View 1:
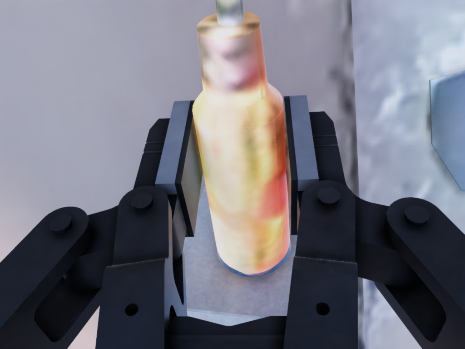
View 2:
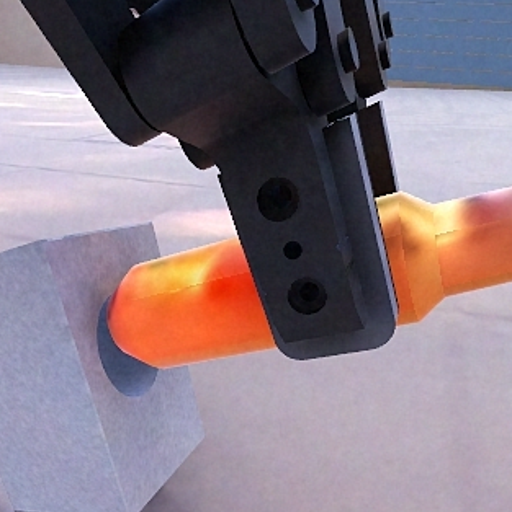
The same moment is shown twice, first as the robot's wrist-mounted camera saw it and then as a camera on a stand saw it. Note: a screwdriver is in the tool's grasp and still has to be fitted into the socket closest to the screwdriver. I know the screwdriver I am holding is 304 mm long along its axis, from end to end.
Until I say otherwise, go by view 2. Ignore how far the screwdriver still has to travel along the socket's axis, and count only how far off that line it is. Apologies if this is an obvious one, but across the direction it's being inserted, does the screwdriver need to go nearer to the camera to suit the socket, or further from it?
further
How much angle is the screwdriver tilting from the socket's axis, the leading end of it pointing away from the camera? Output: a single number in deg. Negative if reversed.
3
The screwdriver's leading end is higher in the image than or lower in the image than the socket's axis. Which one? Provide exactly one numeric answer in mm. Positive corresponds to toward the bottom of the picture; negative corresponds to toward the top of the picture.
-6.4
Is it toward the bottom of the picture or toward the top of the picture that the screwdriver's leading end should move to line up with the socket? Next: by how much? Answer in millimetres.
6.4 mm down
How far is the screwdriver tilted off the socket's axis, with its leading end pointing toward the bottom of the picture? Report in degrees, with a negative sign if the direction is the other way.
2
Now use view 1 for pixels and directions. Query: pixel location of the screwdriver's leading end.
(254, 255)
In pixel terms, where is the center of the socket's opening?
(253, 245)
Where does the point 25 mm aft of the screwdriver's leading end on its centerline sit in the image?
(250, 213)
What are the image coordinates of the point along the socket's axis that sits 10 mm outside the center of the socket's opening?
(251, 228)
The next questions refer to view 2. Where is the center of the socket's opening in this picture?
(131, 344)
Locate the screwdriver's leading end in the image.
(127, 322)
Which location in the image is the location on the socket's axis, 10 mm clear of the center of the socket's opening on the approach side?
(160, 340)
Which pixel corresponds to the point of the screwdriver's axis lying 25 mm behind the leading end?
(204, 306)
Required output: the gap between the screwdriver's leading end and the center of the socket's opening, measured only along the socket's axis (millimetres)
2.2
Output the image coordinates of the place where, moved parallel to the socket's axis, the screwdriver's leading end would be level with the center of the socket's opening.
(121, 323)
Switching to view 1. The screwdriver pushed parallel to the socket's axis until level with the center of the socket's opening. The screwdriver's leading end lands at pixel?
(255, 259)
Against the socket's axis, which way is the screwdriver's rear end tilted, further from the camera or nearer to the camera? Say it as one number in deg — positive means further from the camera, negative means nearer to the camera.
-3
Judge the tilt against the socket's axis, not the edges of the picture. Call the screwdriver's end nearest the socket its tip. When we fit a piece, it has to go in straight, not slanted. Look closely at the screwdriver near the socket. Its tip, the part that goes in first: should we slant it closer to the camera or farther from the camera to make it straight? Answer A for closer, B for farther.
A
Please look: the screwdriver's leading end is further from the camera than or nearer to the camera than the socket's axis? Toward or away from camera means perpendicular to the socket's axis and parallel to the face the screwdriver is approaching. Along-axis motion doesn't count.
nearer
